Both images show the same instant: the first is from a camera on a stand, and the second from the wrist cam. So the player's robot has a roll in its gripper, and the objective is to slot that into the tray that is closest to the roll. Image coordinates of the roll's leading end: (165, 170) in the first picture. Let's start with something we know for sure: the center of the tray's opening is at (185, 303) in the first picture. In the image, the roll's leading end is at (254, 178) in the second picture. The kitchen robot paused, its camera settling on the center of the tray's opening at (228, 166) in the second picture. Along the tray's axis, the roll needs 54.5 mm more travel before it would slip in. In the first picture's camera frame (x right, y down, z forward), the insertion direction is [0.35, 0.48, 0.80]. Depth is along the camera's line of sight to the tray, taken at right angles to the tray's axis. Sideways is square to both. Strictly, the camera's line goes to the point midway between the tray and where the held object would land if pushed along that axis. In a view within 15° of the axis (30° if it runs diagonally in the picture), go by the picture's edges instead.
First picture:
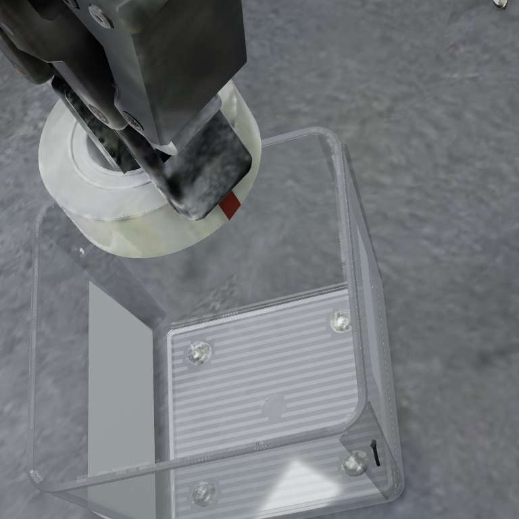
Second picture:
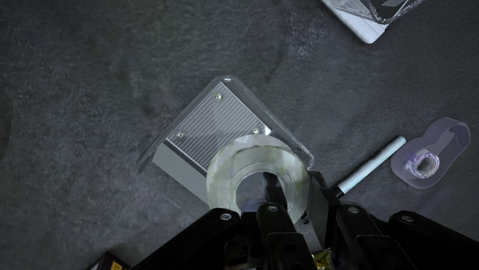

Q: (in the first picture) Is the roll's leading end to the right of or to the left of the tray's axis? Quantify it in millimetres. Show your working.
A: Leading end at (165, 170), tray at (185, 303)
Gap along the axis ≈ 54.5 mm
Pushed straight in, it lands at (241, 271)
Its miss has a component of 63.5 px to the right
Scale that way ≈ 3.49 px/mm
Offset = 63.5 / 3.49 = 18.2 mm
=> right, 18.2 mm
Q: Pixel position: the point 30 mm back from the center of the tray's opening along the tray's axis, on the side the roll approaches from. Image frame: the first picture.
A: (142, 252)
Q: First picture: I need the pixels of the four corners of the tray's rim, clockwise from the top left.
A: (40, 204), (330, 127), (358, 419), (32, 488)
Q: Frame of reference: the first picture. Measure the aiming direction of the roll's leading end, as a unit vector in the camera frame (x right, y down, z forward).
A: [0.34, 0.50, 0.79]
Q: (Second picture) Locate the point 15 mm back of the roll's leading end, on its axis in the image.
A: (259, 191)
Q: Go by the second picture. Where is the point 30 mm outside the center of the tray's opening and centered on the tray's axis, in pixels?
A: (234, 185)
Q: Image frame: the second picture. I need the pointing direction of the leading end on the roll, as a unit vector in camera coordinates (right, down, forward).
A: [-0.15, -0.31, 0.94]
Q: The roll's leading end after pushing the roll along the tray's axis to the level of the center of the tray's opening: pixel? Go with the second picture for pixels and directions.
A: (239, 144)
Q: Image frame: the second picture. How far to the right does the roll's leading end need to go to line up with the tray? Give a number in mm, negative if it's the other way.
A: -12.9
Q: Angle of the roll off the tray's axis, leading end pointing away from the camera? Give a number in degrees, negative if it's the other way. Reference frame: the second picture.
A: 1
